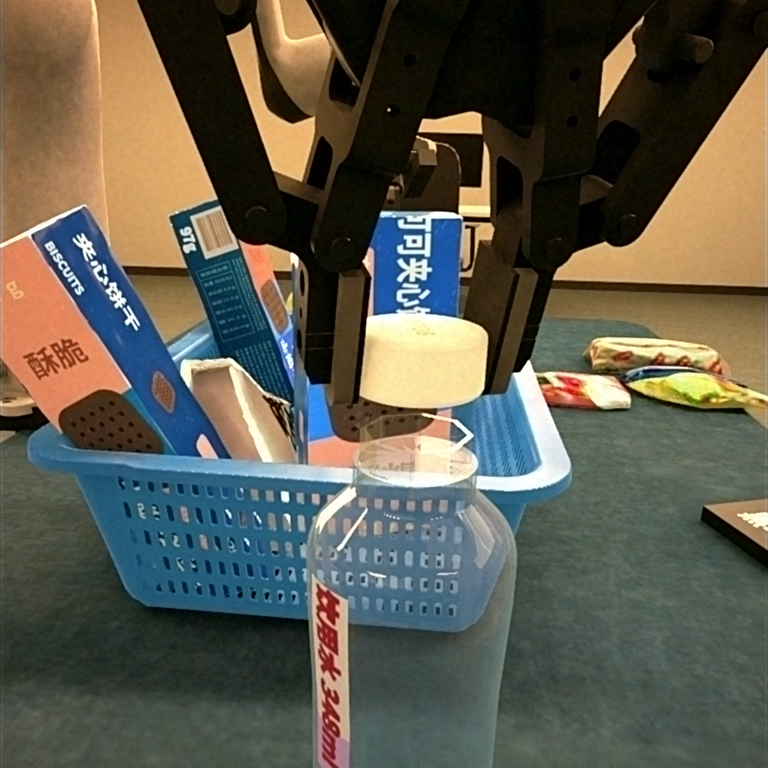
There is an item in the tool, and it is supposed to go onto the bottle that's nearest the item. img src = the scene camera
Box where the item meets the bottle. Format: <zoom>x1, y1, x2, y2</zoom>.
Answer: <zoom>280, 270, 530, 520</zoom>
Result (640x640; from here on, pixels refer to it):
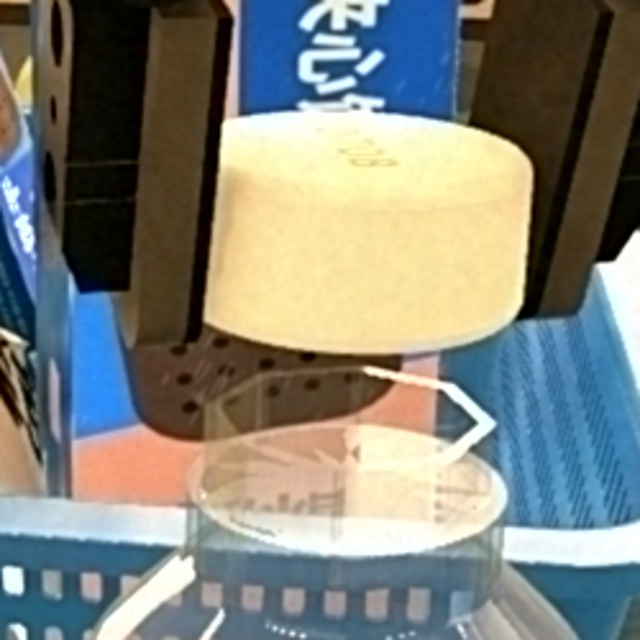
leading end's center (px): [347, 300]
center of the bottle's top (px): [349, 414]
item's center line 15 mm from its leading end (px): [354, 160]
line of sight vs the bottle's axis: 69°
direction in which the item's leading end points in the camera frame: [-0.03, 0.95, 0.31]
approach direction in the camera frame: [-0.03, 0.95, 0.30]
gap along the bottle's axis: 11.9 mm
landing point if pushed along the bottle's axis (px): [343, 406]
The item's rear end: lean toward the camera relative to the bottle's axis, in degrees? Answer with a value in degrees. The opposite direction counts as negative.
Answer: 0
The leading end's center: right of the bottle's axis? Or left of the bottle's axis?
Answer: left
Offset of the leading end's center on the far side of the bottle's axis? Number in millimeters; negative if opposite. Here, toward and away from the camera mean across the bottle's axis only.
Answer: 2.3
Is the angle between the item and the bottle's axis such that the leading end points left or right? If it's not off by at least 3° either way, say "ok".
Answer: ok
